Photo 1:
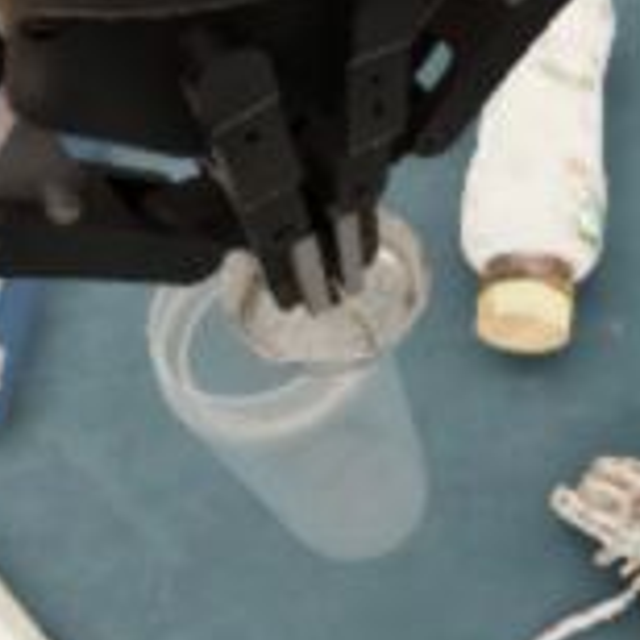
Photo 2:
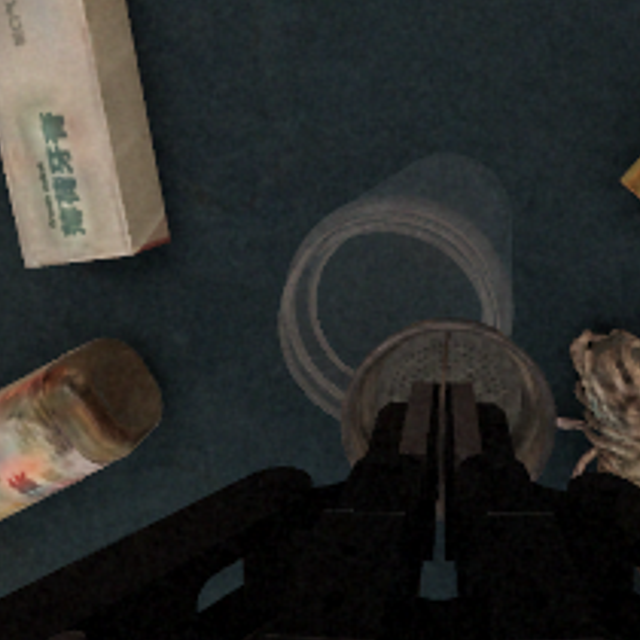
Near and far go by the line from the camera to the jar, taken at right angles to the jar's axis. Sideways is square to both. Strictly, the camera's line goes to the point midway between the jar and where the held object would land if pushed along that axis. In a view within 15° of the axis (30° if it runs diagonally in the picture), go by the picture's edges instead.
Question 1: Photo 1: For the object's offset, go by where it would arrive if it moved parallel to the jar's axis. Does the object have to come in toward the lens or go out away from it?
out
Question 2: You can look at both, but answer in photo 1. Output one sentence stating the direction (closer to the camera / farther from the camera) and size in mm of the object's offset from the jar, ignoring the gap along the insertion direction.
The object is 12.9 mm closer to the camera.
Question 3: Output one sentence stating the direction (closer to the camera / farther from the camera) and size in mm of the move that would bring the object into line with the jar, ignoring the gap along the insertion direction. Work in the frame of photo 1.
Move it 12.9 mm farther from the camera.
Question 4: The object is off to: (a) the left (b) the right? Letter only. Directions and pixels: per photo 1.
b
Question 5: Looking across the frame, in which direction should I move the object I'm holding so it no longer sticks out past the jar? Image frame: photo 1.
To the left.
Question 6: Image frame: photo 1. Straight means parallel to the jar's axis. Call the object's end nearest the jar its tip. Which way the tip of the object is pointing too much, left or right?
It points too much to the left.
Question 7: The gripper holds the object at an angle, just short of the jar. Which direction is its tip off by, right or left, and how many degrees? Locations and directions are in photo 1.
Left, 5 degrees
